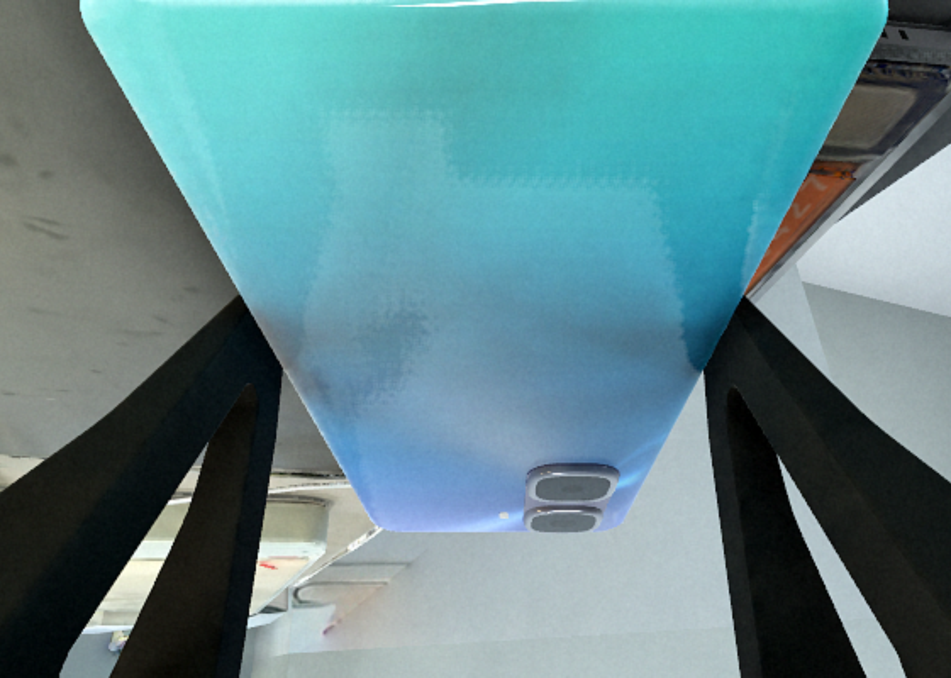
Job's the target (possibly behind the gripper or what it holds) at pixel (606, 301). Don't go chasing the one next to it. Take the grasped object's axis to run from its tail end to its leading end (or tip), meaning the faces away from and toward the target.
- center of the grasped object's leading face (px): (494, 401)
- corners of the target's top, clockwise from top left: (489, 156), (861, 176), (669, 378), (448, 379)
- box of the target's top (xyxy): [448, 156, 861, 379]
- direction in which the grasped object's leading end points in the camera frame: [0.00, -0.85, 0.53]
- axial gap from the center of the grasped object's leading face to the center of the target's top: 22.7 mm
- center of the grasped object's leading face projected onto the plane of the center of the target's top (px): (488, 297)
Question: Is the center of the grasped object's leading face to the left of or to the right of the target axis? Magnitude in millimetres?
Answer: 24.4 mm left
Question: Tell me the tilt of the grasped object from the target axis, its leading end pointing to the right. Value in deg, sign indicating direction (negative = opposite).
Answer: 3.0
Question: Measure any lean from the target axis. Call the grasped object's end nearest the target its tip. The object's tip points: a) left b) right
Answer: b
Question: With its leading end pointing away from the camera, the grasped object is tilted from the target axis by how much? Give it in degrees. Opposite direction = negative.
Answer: 6.5
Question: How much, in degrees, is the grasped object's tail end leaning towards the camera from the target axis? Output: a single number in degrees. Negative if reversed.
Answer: 6.5
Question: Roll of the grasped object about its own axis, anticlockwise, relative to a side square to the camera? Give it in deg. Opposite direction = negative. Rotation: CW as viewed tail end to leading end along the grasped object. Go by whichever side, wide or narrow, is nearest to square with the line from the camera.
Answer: 0.9
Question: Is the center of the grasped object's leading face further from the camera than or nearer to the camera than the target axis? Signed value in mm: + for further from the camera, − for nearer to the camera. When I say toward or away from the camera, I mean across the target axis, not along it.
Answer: -7.3
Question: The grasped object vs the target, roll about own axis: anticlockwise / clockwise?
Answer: anticlockwise
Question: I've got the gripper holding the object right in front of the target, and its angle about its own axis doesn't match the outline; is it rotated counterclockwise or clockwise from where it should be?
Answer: It's rotated 8.2° counterclockwise from where it should be.
